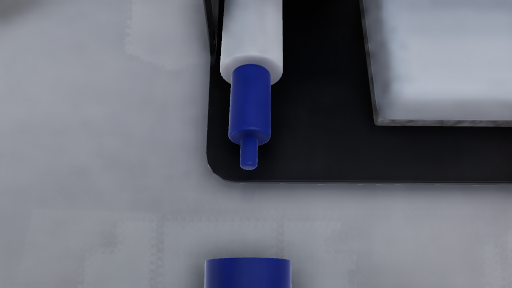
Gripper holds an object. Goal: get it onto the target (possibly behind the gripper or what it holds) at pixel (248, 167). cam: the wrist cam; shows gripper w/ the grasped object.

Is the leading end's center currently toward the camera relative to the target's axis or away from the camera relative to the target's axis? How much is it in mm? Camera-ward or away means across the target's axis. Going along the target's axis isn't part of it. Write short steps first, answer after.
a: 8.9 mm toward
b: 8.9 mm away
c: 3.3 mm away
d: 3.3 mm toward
Leading end at (248, 261), target at (248, 167)
Gap along the axis ≈ 23.0 mm
Pushed straight on, it lands at (249, 163)
Its miss has a component of 4.5 px toward the camera
Scale that way ≈ 1.37 px/mm
Offset = 4.5 / 1.37 = 3.3 mm
Answer: d
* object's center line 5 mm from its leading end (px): (248, 285)
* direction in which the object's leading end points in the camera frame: [0.00, -0.93, 0.36]
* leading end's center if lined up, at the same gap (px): (247, 263)
